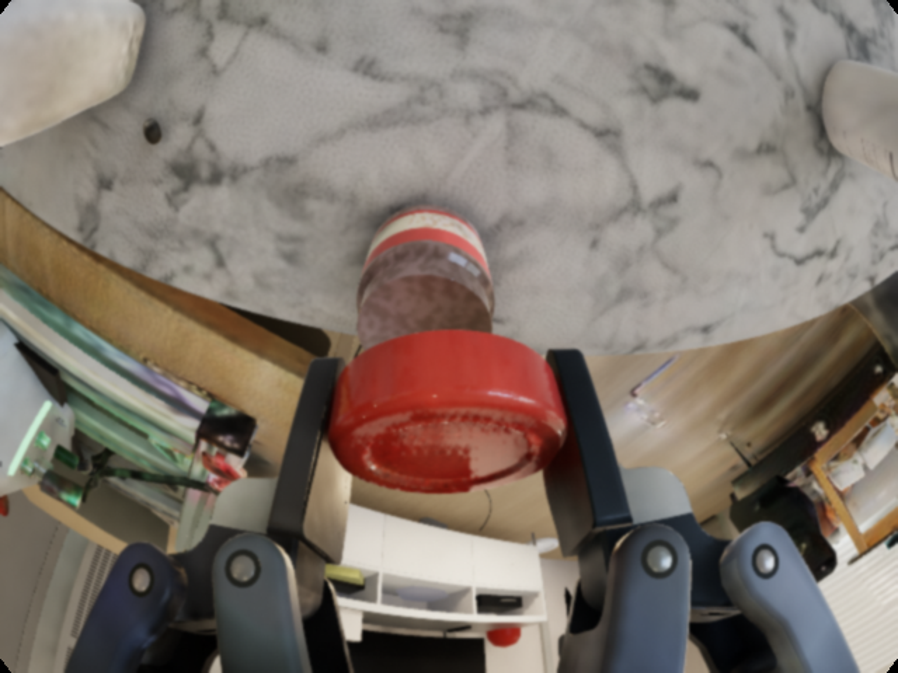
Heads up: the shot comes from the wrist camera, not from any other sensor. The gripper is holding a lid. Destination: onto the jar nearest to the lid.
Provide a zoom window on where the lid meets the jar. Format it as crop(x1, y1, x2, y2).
crop(170, 110, 650, 590)
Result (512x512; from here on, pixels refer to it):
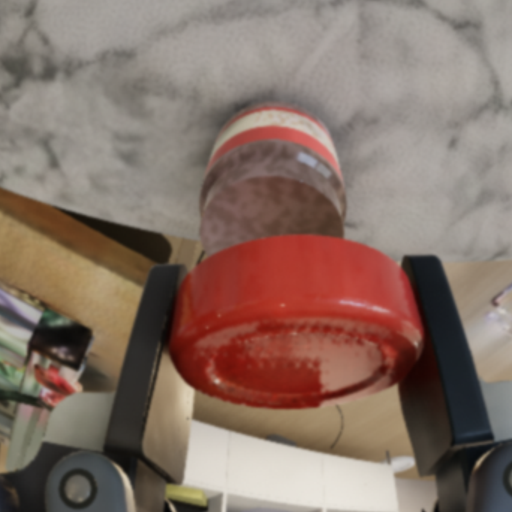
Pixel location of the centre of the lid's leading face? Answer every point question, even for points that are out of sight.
x=294, y=311
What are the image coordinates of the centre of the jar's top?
x=271, y=238
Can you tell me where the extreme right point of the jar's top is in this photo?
x=344, y=240
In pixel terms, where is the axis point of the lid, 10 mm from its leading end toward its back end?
x=297, y=360
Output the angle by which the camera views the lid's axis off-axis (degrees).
59°
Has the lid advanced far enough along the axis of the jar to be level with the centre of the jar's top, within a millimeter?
No
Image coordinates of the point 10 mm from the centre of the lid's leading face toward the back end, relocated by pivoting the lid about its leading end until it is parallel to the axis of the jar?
x=295, y=355
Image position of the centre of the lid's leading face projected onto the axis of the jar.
x=267, y=348
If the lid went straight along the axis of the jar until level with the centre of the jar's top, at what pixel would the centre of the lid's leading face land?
x=292, y=202
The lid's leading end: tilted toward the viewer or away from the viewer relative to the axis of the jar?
Toward
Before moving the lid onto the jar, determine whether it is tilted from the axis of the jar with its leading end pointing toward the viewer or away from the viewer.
Toward
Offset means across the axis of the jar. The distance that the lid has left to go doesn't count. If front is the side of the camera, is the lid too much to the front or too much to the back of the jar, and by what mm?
Too much to the front, 12 mm.
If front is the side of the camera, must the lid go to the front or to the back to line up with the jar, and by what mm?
To the back, 12 mm.
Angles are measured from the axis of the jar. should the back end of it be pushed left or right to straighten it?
left
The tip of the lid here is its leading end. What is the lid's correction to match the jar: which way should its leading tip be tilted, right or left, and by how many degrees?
Right, 2 degrees
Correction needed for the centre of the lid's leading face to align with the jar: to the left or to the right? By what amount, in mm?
Left, 5 mm
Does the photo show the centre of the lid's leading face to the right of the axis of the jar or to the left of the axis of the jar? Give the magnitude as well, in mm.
Right, 5 mm
